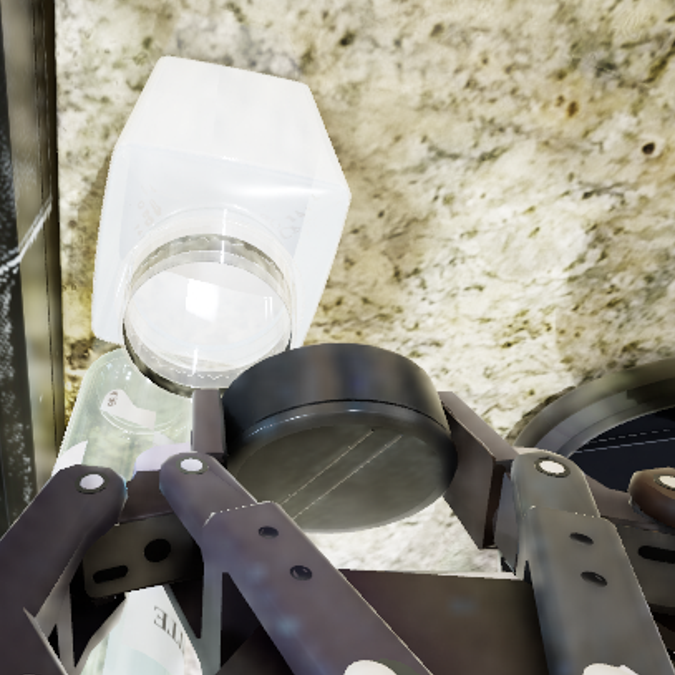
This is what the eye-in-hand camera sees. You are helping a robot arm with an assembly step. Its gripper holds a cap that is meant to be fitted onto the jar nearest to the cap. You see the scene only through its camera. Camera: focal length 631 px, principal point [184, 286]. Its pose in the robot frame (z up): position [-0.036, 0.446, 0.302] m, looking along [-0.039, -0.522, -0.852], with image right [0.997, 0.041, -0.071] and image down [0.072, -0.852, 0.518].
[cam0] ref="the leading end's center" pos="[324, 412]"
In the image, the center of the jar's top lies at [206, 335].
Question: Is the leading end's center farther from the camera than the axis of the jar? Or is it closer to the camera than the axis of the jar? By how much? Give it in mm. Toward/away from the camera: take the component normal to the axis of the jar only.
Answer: 13.9 mm farther
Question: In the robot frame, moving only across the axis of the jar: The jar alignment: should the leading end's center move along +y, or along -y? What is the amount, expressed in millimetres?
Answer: 9.2 mm +y
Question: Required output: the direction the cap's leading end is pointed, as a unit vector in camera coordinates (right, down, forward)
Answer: [0.02, -0.69, 0.73]
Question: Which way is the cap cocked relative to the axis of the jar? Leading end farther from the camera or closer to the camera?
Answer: closer
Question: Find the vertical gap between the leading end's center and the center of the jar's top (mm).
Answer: 16.6
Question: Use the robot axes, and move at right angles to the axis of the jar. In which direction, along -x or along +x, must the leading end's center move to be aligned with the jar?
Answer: -x
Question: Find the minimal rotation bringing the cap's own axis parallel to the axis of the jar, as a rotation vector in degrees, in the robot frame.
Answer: [-12, -3, 0]
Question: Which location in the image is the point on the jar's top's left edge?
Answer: [117, 340]
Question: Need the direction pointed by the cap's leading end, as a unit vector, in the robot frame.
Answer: [-0.06, 0.21, -0.98]
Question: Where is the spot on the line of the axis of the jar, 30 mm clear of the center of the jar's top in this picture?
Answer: [201, 412]
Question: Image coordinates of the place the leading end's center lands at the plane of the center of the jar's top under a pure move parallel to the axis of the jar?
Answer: [317, 371]
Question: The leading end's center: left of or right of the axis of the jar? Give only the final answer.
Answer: right
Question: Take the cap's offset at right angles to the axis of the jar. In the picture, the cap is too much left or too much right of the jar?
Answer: Too much right
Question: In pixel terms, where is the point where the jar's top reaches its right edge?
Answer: [298, 331]
